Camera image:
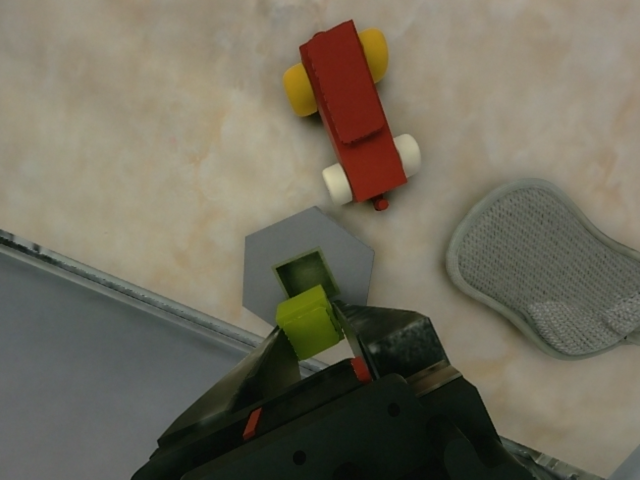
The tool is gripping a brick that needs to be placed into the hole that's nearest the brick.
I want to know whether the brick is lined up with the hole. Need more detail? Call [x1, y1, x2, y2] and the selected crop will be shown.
[220, 210, 390, 380]
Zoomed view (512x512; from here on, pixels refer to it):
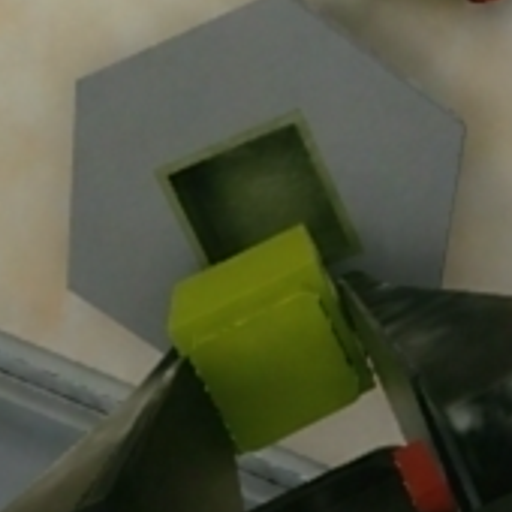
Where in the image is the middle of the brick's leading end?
[268, 311]
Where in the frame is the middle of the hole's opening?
[258, 211]
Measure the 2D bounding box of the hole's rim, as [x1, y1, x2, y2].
[166, 121, 351, 295]
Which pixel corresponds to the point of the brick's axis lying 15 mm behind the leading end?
[274, 349]
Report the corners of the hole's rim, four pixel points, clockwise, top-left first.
[166, 175], [294, 121], [351, 246], [225, 295]
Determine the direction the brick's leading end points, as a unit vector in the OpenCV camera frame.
[-0.13, -0.16, 0.98]
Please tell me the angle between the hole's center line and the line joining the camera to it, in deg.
22
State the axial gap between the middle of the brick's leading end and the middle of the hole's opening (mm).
5.6
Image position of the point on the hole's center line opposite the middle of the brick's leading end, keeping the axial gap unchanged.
[256, 220]
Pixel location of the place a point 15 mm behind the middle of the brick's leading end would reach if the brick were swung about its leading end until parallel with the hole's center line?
[261, 350]
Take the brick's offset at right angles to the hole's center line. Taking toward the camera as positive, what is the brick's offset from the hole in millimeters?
-20.9 mm
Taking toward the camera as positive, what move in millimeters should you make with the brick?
20.9 mm
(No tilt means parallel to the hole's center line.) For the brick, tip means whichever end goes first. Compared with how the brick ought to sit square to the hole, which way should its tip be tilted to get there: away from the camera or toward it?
Toward it
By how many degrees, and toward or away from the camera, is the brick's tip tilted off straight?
3 degrees, away from the camera.
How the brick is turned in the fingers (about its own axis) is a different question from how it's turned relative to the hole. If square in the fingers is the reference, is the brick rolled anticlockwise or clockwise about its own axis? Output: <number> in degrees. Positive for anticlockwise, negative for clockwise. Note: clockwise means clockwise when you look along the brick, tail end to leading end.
+2
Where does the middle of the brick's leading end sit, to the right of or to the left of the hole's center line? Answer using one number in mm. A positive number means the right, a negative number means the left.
+7.3
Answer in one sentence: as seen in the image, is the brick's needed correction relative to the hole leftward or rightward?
Its needed correction is leftward.
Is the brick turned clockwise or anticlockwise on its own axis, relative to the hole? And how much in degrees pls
1 degree anticlockwise
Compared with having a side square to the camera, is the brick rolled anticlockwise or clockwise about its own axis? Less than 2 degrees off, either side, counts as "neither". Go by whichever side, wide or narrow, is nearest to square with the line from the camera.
anticlockwise
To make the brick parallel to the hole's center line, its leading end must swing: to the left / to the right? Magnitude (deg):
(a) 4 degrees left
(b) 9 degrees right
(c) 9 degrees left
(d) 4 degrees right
b
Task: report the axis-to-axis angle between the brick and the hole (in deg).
10
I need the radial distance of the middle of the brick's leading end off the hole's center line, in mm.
22.2
